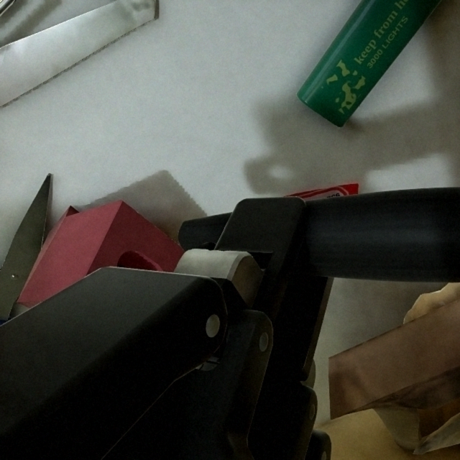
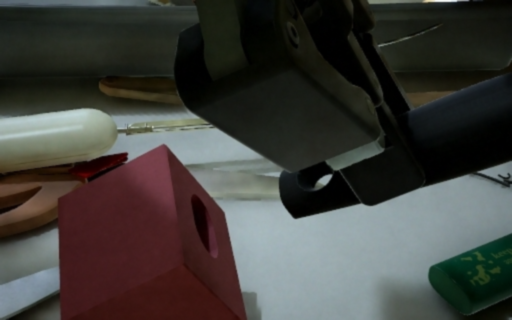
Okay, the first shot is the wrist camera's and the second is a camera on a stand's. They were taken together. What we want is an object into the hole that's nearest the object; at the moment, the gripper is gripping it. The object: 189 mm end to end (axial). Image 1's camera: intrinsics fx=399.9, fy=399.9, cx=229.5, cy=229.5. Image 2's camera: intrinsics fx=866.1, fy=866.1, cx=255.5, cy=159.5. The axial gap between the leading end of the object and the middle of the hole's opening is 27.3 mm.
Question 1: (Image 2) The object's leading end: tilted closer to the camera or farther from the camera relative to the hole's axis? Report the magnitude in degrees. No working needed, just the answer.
Farther, 7°
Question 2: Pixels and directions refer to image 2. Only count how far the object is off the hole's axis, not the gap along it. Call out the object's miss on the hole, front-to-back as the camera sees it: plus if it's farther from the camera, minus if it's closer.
+9.9 mm
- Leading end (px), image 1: [190, 241]
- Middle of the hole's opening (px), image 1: [142, 275]
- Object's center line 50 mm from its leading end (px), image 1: [324, 238]
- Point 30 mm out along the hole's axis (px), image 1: [196, 269]
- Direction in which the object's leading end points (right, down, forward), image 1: [-0.85, 0.03, 0.53]
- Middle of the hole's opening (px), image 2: [204, 225]
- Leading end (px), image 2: [284, 195]
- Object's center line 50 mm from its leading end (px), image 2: [424, 145]
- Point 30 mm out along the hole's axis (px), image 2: [283, 186]
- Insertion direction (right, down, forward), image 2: [-0.88, 0.44, 0.20]
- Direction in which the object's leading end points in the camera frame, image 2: [-0.89, 0.33, 0.33]
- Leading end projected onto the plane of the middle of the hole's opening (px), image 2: [215, 229]
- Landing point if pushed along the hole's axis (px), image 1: [142, 249]
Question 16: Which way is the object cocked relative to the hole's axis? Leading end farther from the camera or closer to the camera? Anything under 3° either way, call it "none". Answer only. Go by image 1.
Closer
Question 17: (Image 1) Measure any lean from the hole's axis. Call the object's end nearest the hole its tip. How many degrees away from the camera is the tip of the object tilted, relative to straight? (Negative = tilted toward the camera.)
-7°
